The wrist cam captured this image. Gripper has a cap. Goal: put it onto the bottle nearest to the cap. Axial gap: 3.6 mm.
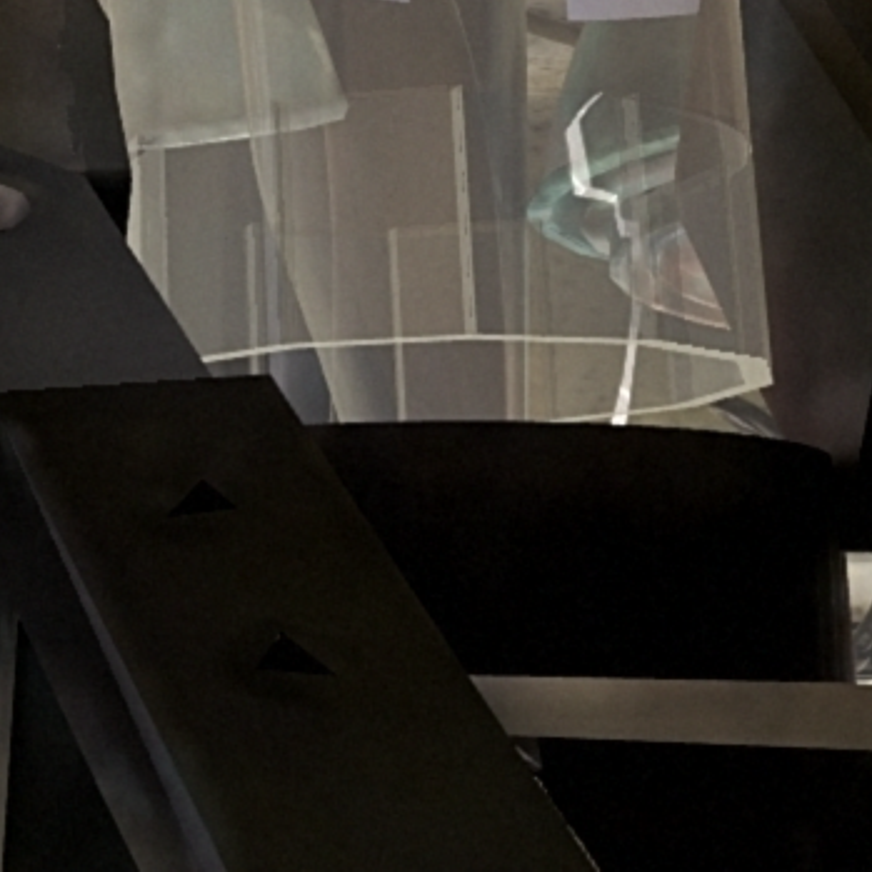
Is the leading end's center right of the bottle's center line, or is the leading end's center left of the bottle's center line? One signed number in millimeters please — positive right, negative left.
0.5

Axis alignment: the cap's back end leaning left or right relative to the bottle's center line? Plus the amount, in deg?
Left, 1.2°

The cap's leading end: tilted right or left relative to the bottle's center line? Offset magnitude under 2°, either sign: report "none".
none

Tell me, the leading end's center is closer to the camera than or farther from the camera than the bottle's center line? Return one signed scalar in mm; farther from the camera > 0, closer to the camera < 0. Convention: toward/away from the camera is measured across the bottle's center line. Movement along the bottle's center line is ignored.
4.5

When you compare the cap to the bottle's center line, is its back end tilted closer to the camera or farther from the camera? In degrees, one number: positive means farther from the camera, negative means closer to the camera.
0.6
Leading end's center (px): [444, 464]
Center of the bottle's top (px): [431, 387]
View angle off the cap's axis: 84.2°
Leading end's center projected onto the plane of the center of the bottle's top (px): [440, 398]
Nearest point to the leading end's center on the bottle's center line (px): [435, 454]
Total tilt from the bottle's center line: 1.4°
